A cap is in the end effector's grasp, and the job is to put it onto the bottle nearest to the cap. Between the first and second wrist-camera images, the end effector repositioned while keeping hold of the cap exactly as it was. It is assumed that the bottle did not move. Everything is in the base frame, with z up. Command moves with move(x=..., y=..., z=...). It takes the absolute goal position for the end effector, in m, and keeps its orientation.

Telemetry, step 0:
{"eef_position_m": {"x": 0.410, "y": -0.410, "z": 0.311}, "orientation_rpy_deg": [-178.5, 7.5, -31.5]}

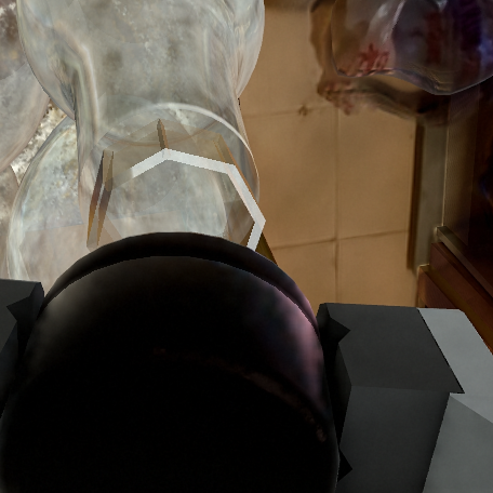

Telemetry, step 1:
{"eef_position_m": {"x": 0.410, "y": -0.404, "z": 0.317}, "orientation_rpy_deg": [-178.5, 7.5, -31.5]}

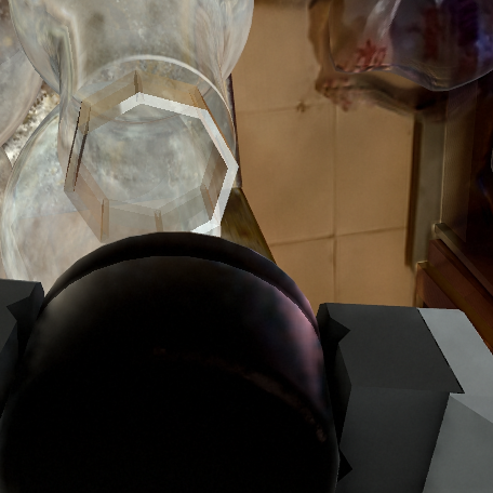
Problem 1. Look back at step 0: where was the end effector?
{"x": 0.410, "y": -0.410, "z": 0.311}
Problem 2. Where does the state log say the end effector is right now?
{"x": 0.410, "y": -0.404, "z": 0.317}
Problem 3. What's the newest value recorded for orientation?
[-178.5, 7.5, -31.5]
